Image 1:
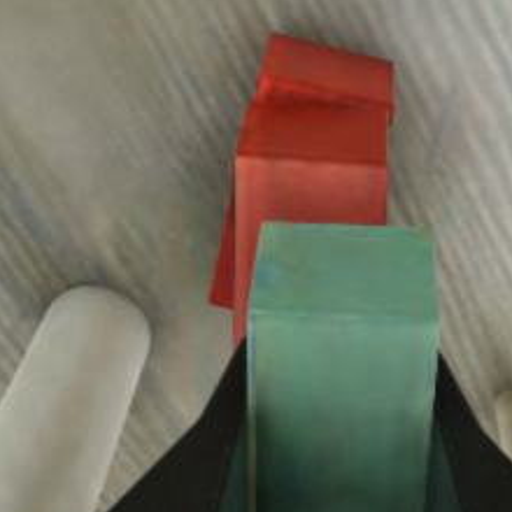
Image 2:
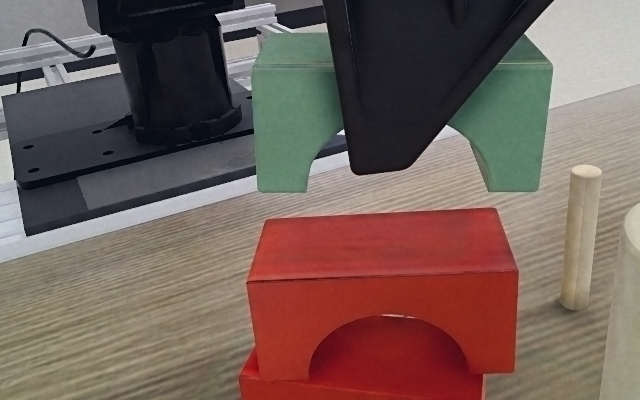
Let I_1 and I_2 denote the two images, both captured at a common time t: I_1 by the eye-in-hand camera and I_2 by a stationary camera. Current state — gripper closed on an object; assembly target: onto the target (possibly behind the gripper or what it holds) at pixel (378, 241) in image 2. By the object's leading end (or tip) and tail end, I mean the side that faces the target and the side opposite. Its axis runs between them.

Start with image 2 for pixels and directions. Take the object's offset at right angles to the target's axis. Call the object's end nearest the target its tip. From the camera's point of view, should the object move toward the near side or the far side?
Toward the near side.
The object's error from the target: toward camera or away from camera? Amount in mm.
Away from camera, 7.5 mm.
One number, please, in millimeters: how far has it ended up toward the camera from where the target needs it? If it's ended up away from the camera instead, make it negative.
-7.5 mm
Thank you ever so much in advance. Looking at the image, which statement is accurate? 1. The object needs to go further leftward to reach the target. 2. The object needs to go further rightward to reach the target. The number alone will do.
1
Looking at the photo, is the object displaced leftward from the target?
No
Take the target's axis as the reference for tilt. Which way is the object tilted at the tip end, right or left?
Left
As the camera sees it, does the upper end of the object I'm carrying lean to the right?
Yes
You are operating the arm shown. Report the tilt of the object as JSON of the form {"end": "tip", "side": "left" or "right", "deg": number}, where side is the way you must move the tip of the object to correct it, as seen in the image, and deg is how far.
{"end": "tip", "side": "right", "deg": 3}
